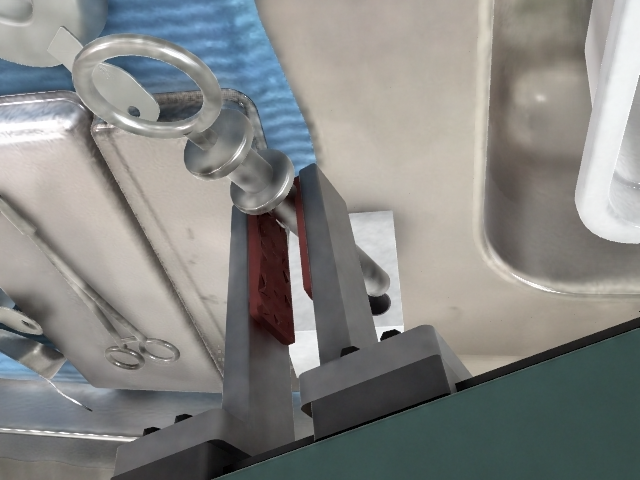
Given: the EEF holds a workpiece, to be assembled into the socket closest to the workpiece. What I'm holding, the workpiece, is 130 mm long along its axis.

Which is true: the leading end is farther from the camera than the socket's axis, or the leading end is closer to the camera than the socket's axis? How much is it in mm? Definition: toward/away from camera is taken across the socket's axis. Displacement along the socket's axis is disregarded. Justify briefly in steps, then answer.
Leading end at (378, 284), socket at (374, 302)
Gap along the axis ≈ 18.6 mm
Pushed straight in, it lands at (381, 314)
Its miss has a component of 11.7 px closer to the camera
Scale that way ≈ 2.16 px/mm
Offset = 11.7 / 2.16 = 5.4 mm
So: Closer, 5.4 mm
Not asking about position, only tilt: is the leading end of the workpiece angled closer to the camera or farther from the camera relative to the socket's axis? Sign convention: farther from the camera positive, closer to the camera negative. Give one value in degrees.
14
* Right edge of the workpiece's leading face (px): (391, 281)
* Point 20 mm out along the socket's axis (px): (371, 270)
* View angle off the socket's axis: 35°
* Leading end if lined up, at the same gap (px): (372, 273)
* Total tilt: 26°
